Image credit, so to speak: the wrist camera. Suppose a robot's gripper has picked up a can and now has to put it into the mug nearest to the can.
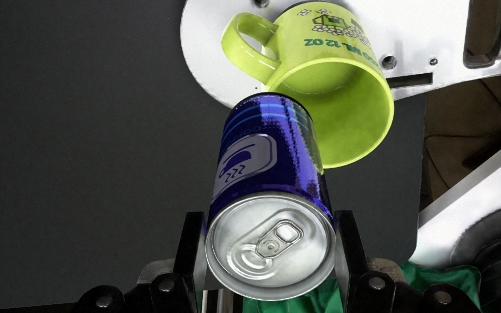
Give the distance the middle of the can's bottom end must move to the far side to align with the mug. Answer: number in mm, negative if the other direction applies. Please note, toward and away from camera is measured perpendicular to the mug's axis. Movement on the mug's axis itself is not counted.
20.0
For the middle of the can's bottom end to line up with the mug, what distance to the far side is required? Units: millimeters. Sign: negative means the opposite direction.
20.0
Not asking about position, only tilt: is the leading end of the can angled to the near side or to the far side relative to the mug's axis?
far side
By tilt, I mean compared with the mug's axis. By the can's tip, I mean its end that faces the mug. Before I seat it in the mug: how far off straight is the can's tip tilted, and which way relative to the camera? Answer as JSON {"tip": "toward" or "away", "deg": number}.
{"tip": "away", "deg": 10}
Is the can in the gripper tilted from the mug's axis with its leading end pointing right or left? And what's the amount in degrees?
left, 1°
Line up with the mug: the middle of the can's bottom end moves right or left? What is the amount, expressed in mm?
right, 36.1 mm
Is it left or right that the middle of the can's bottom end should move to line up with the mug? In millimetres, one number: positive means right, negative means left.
36.1
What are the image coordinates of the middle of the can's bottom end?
(268, 134)
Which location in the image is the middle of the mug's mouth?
(327, 117)
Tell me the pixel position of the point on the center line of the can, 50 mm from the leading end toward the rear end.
(269, 179)
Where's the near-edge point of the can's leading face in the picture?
(262, 91)
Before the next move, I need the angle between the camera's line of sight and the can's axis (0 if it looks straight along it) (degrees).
26°
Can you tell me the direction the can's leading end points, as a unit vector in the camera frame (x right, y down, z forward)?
[0.03, -0.47, 0.88]
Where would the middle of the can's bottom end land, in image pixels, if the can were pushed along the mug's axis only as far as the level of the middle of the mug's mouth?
(267, 98)
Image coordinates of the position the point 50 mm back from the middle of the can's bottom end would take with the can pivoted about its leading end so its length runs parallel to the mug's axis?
(270, 193)
